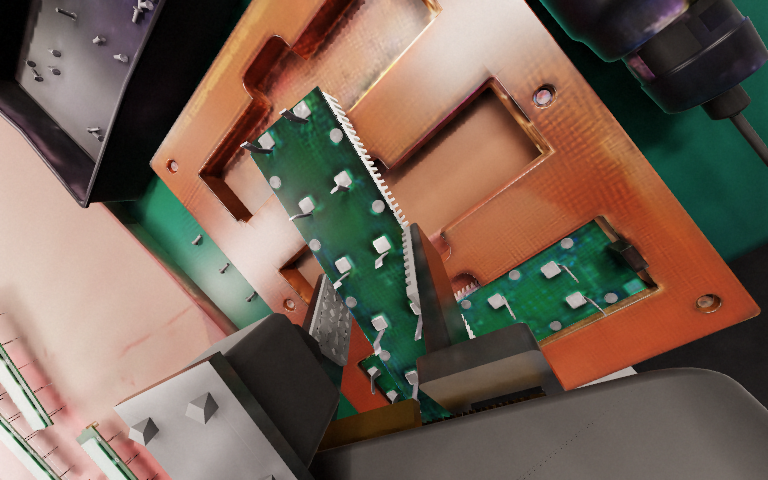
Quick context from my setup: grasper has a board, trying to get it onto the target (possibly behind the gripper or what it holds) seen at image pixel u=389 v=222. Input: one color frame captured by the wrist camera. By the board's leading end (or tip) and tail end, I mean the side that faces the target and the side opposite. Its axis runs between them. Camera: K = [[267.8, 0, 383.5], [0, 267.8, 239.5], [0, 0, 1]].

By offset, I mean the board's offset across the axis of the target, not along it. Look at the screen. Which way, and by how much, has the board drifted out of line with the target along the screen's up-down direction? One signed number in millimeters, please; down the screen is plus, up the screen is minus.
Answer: +19.0 mm
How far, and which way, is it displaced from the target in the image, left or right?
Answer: 3.4 mm right
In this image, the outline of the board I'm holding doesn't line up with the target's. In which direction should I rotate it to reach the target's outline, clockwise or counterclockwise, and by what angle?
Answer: Counterclockwise, 9.0°.
